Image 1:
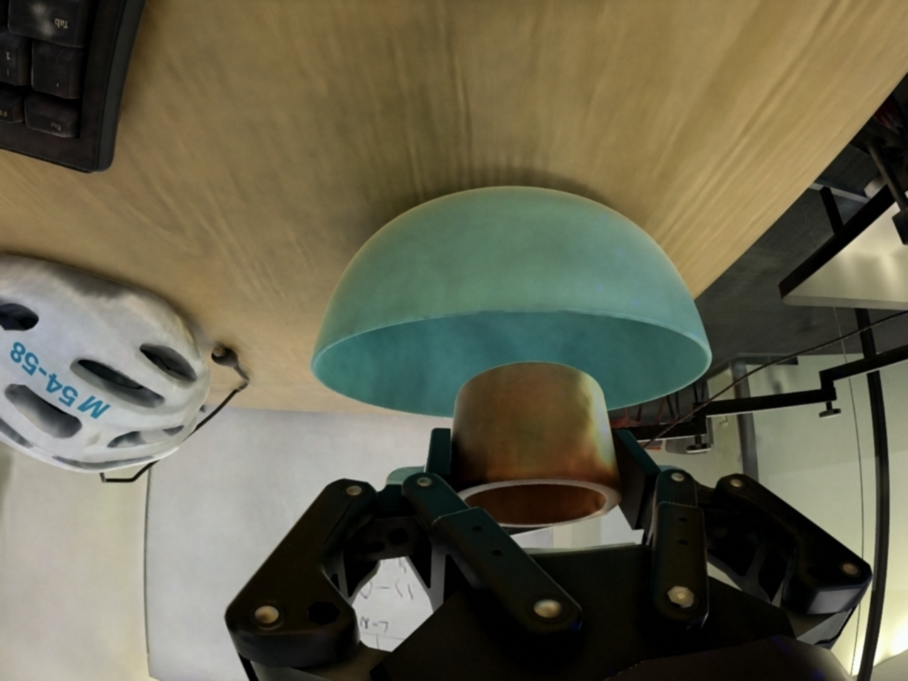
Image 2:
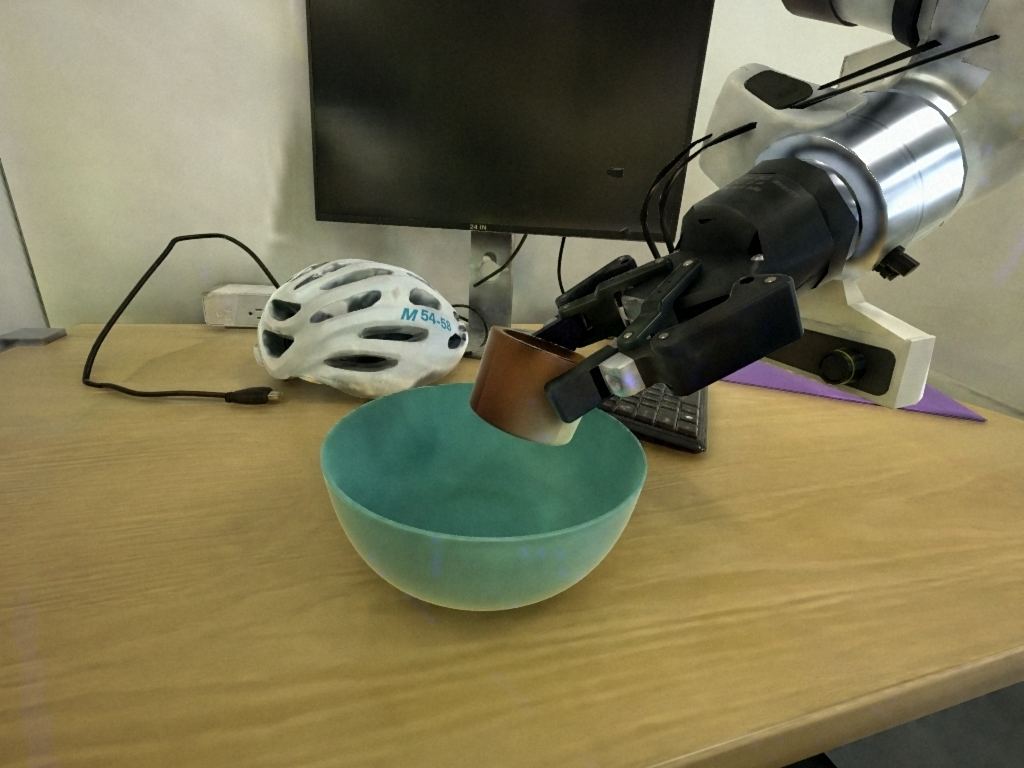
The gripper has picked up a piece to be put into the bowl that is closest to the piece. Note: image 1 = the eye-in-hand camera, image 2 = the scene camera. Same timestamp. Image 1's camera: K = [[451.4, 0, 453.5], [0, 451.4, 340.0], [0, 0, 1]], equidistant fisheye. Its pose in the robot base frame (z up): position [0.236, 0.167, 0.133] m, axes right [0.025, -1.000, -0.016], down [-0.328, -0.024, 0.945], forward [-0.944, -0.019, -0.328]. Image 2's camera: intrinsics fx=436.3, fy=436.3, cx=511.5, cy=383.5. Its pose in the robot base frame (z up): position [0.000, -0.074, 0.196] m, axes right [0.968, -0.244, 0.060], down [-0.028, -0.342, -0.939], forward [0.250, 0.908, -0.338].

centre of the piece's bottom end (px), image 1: (529, 400)
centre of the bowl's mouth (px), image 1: (512, 386)
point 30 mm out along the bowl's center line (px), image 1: (512, 455)
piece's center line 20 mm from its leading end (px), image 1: (530, 446)
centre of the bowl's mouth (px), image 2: (487, 435)
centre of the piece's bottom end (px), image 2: (519, 421)
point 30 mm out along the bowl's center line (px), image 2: (490, 384)
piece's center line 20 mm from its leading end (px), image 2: (531, 388)
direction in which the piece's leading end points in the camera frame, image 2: [-0.34, 0.92, 0.20]
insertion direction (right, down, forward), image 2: [-0.06, 0.94, 0.34]
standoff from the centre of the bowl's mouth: 9.3 mm
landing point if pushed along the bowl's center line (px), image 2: (517, 437)
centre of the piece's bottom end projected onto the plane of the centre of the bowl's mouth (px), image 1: (528, 377)
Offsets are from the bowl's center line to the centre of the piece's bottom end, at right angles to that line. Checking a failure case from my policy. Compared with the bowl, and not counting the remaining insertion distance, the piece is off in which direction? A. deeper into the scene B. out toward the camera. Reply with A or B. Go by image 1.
B
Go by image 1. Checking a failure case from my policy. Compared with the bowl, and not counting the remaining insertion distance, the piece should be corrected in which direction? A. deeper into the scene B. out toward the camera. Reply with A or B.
A
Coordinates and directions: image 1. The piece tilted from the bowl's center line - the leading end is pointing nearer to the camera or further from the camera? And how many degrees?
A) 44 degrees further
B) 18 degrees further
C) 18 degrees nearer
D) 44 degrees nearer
B
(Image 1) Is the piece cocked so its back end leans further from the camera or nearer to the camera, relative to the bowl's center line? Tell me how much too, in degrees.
18 degrees nearer
